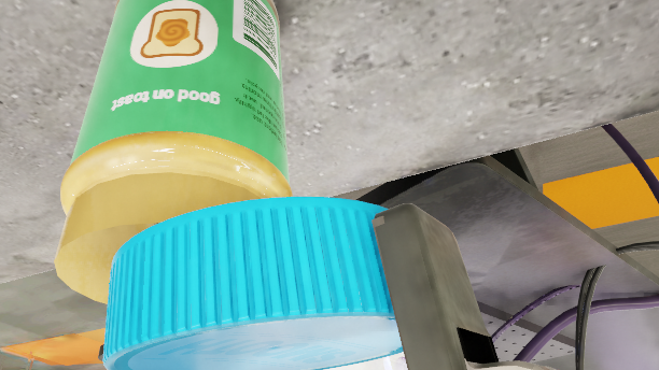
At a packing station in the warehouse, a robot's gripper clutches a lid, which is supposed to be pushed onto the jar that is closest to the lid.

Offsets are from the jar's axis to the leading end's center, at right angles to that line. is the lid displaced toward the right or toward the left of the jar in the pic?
toward the right

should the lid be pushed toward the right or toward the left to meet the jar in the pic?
toward the left

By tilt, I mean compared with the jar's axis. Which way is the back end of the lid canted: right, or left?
It's canted right.

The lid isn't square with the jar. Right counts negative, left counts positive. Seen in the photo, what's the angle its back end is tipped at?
-5°

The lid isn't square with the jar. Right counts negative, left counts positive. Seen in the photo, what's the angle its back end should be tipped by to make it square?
5°

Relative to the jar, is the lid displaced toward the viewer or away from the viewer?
Toward the viewer

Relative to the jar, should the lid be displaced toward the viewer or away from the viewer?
Away from the viewer

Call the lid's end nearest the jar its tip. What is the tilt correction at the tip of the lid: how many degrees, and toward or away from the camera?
5° away from the camera

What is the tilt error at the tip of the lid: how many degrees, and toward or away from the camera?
5° toward the camera
